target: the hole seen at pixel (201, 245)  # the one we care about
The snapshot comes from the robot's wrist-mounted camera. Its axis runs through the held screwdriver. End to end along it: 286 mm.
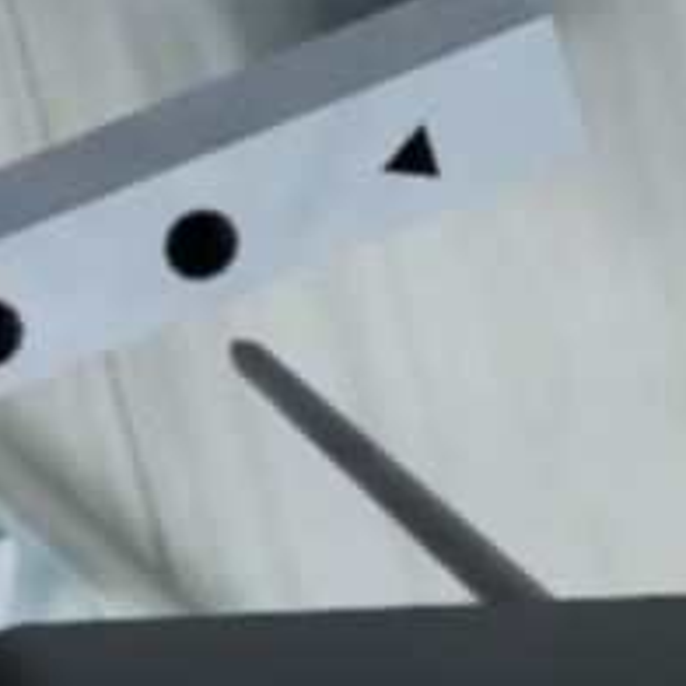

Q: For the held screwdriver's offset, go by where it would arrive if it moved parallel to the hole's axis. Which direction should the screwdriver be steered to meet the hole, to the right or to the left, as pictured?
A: It should be steered to the left.
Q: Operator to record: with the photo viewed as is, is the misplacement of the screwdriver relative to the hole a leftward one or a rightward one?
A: Rightward
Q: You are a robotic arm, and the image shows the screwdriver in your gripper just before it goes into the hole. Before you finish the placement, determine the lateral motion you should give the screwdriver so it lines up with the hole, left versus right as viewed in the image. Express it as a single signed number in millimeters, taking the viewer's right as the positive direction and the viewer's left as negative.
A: -5.0 mm
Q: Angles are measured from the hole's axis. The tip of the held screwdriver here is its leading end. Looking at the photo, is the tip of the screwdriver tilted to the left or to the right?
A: To the right.
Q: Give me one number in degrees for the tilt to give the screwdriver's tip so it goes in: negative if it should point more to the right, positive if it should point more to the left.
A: +3°
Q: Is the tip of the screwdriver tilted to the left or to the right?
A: The tip is tilted to the right.
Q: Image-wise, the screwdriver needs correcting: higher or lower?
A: Higher
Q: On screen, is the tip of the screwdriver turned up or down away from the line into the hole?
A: down
